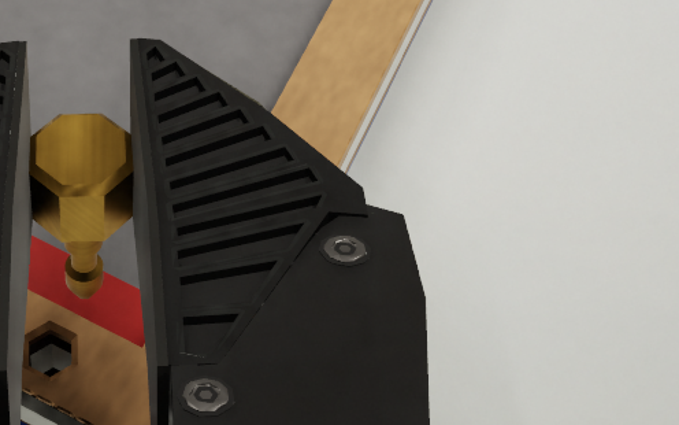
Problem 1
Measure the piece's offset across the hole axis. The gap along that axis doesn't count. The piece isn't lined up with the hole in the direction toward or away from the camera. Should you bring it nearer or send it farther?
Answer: Nearer
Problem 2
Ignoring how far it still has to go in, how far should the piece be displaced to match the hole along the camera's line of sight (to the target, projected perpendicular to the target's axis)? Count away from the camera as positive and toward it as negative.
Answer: -5.8 mm
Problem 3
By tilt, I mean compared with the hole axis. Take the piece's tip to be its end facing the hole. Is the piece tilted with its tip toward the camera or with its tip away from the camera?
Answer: It's tilted 9° with its tip toward the camera.
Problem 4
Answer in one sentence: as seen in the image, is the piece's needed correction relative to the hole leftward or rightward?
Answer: Its needed correction is leftward.
